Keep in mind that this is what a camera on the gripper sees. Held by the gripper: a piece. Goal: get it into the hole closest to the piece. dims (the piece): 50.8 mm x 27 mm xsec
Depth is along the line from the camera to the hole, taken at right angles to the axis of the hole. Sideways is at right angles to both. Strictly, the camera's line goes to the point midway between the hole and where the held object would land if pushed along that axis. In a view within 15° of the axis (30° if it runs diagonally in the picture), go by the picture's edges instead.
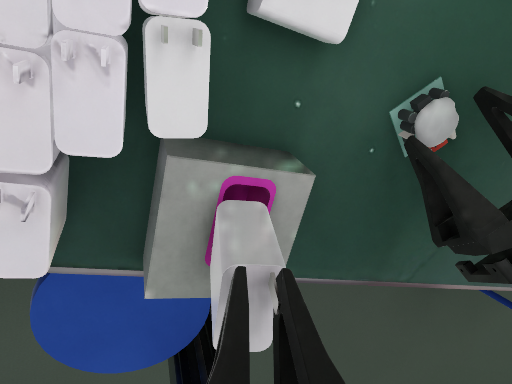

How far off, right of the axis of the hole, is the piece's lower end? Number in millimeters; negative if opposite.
-5
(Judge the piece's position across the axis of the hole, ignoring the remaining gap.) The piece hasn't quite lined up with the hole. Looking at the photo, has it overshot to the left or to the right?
It has overshot to the left.
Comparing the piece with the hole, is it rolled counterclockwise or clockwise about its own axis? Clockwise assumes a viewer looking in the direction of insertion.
Counterclockwise
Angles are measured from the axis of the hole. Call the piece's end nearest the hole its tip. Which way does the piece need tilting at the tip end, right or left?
Left
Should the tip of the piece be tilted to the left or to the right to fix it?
The tip should be tilted to the left.
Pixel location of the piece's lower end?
(237, 240)
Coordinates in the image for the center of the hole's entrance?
(239, 225)
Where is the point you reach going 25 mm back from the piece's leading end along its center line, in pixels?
(242, 271)
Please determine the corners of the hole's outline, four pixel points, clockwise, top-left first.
(226, 182), (272, 188), (251, 262), (208, 261)
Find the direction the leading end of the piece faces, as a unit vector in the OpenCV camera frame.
[-0.14, -0.47, 0.87]
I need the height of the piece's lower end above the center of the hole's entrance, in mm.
14
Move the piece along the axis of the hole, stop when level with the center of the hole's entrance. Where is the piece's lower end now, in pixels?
(231, 227)
